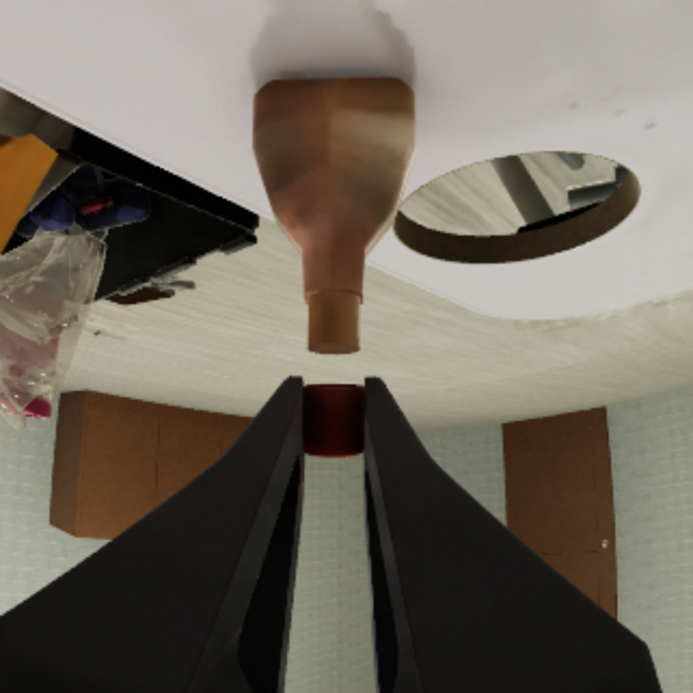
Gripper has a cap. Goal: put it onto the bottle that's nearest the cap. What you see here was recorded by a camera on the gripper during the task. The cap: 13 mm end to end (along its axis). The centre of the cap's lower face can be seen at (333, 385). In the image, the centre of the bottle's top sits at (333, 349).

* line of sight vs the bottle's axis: 78 deg
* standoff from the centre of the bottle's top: 5 mm
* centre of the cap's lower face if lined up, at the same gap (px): (333, 376)
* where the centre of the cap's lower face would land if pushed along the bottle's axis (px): (333, 360)

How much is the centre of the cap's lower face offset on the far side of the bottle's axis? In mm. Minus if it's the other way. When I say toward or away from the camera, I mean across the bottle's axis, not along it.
10

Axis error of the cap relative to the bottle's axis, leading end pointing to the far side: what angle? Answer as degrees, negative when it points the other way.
-12

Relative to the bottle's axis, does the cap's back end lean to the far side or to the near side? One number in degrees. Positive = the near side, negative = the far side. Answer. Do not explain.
-12
